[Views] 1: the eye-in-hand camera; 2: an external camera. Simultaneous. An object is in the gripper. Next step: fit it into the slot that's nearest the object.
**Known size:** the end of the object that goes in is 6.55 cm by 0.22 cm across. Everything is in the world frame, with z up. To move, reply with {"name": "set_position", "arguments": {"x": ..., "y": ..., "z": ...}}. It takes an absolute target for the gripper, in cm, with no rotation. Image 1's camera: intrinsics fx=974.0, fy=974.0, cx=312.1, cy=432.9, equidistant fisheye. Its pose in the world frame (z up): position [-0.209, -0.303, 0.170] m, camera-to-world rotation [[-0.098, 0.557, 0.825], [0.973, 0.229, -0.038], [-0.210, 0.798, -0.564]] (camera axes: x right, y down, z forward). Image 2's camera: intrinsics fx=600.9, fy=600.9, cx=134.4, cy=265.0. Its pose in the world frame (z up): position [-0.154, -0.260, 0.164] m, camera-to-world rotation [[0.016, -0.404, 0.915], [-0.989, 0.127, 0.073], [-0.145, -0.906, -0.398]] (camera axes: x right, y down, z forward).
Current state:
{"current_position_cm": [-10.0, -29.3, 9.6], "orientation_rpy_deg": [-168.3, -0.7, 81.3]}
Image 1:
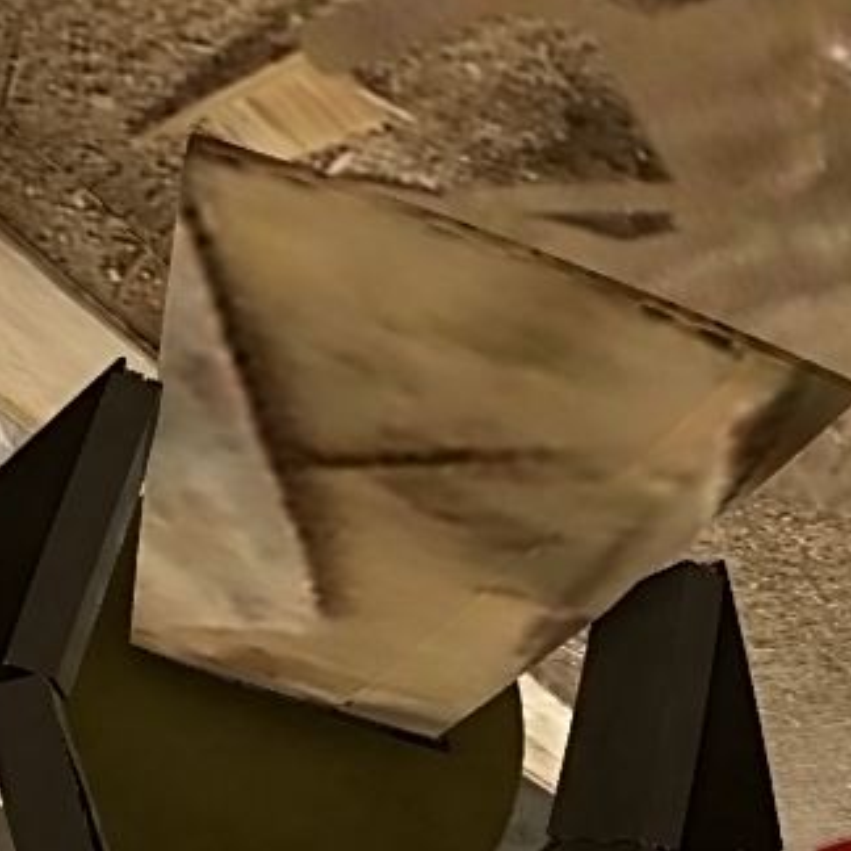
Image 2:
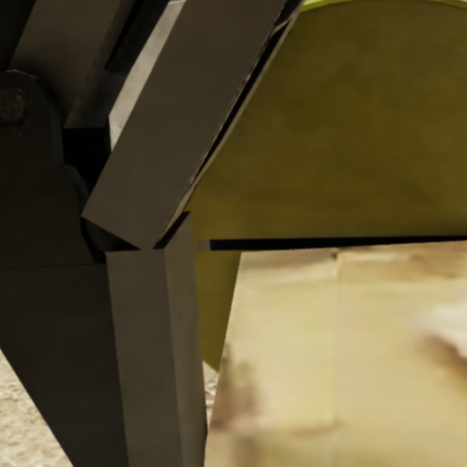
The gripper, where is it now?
[-10.0, -29.3, 9.6]
